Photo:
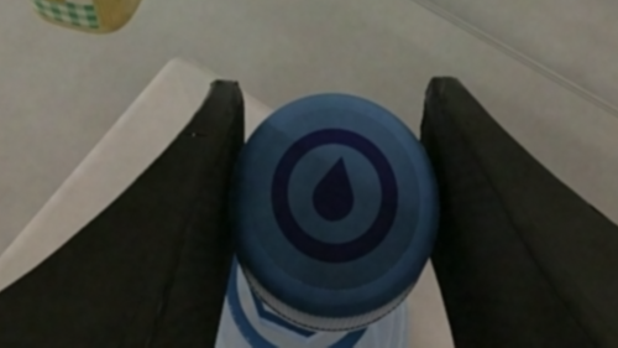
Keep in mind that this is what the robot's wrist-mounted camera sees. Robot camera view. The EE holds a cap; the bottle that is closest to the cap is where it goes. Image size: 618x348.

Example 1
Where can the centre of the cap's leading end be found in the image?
(331, 215)
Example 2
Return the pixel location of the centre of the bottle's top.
(305, 260)
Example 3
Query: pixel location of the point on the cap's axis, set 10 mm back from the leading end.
(333, 198)
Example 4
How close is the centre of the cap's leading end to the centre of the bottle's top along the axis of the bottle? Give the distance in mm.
Can't tell exactly from nearly end-on: roughly 26 to 42 mm. A side view would help.
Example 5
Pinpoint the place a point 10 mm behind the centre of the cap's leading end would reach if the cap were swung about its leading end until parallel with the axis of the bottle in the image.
(335, 197)
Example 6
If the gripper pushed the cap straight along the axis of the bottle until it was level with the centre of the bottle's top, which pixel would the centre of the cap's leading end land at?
(319, 261)
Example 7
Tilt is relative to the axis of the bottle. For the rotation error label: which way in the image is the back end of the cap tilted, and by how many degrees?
Left, 2°
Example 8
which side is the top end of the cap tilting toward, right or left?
left
